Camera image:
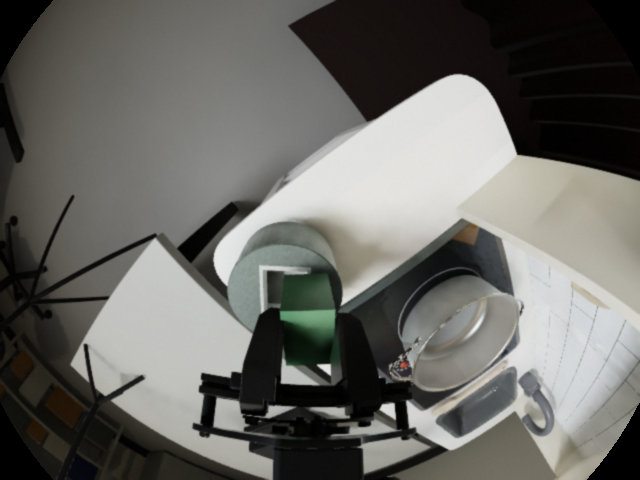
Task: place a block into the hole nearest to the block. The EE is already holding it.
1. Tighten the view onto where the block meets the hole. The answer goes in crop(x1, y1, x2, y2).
crop(230, 240, 370, 380)
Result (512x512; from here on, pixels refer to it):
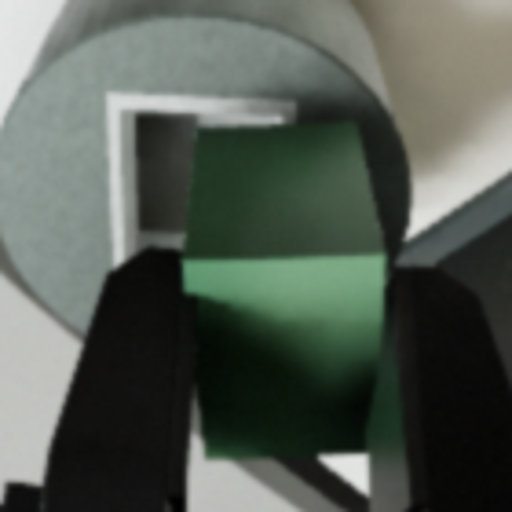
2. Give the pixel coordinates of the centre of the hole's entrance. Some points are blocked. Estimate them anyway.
(199, 213)
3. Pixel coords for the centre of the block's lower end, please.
(279, 223)
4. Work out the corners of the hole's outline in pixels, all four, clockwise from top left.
(119, 109), (283, 116), (271, 303), (126, 297)
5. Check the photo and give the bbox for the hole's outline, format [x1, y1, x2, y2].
[119, 109, 283, 303]
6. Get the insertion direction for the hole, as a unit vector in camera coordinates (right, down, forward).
[-0.08, -0.35, 0.93]
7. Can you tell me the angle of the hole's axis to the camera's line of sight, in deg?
34
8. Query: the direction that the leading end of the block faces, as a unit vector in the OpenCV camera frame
[-0.08, -0.34, 0.94]
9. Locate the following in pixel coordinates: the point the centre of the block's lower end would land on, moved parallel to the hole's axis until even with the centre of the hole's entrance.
(278, 209)
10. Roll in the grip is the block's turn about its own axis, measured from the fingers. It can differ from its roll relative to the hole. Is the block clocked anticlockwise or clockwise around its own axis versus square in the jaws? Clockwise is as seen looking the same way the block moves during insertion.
anticlockwise
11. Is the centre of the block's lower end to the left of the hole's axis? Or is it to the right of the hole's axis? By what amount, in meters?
0.0138 m right
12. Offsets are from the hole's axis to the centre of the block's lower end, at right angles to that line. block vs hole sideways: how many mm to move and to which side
13.8 mm, left
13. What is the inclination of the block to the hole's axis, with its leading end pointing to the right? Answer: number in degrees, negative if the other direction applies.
0
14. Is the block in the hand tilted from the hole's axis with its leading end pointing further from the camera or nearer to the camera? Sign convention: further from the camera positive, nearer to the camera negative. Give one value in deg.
0
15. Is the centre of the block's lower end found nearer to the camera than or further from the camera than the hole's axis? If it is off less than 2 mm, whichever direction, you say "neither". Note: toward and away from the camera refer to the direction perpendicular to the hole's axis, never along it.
neither
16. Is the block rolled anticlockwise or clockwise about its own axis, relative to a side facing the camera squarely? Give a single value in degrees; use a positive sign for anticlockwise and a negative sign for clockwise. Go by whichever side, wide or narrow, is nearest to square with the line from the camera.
-1
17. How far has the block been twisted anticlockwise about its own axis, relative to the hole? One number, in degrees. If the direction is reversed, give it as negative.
4
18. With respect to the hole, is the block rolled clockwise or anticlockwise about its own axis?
anticlockwise
